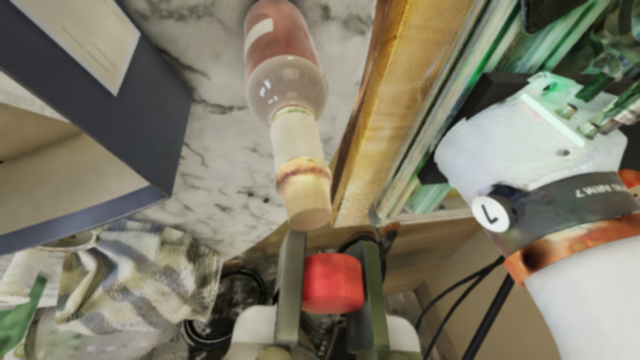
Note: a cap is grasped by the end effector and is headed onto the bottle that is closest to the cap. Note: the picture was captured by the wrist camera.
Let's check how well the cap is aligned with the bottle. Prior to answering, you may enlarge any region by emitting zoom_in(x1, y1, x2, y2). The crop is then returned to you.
zoom_in(250, 180, 410, 340)
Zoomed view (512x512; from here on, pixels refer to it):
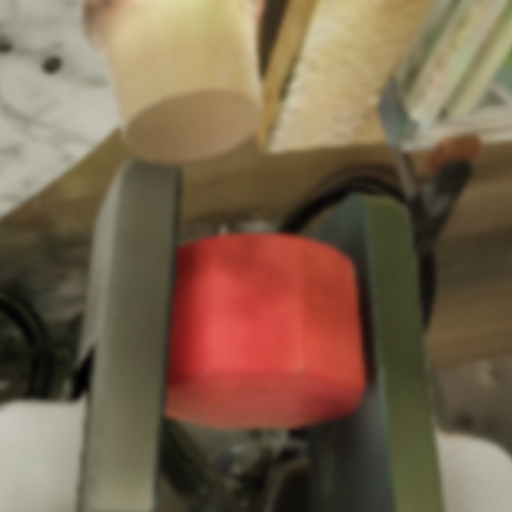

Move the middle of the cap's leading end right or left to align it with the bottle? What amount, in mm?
3.7 mm left

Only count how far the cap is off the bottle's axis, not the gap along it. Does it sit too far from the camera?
Yes.

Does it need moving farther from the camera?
No.

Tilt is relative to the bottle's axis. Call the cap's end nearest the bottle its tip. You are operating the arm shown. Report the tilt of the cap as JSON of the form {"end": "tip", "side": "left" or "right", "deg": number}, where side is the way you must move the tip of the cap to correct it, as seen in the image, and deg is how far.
{"end": "tip", "side": "left", "deg": 11}

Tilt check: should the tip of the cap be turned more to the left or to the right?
left

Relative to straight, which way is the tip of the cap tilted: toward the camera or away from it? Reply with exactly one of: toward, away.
away

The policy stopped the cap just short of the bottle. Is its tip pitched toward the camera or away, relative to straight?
Its tip is pitched away from the camera.

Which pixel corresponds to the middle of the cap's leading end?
[253, 275]

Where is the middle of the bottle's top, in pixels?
[194, 128]

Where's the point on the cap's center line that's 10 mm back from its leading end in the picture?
[254, 360]

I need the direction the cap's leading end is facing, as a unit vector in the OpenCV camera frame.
[0.01, -0.77, 0.63]

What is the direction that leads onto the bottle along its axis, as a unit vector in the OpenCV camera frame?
[-0.18, -0.78, 0.60]

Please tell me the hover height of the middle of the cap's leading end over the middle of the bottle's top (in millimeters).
18.0

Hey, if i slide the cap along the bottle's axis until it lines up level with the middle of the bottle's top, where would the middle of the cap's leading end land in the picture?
[226, 144]

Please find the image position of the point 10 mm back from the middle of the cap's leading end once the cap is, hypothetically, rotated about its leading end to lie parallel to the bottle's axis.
[271, 360]

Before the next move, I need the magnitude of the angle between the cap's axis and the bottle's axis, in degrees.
12
